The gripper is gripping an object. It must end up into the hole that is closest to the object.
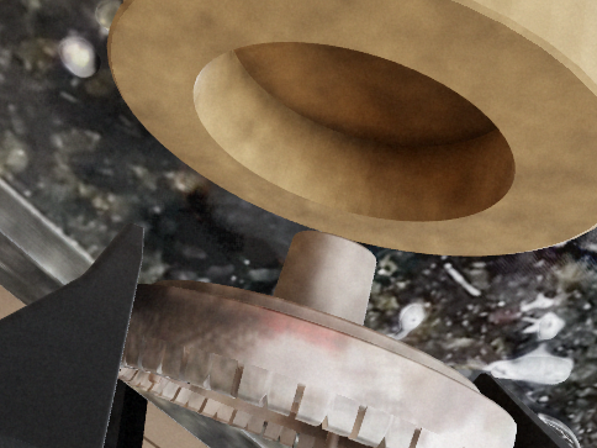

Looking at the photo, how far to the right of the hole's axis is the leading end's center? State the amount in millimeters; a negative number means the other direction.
4.3
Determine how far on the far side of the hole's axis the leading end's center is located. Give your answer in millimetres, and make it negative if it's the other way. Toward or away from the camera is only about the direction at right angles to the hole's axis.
8.9
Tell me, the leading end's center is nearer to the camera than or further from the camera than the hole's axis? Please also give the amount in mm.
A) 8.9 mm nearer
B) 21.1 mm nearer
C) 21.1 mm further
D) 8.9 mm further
D
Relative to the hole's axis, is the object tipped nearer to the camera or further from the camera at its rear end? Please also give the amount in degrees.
1 degree further
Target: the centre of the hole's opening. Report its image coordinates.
[344, 146]
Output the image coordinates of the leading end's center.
[334, 248]
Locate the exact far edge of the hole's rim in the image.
[328, 206]
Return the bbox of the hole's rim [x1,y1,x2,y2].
[193, 41, 514, 221]
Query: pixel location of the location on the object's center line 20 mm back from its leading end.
[309, 338]
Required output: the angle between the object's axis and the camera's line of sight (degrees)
72
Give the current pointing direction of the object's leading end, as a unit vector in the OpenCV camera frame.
[0.30, -0.82, 0.48]
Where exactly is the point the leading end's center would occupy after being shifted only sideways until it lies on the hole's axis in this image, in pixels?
[319, 228]
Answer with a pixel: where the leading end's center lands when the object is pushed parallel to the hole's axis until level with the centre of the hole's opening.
[357, 168]
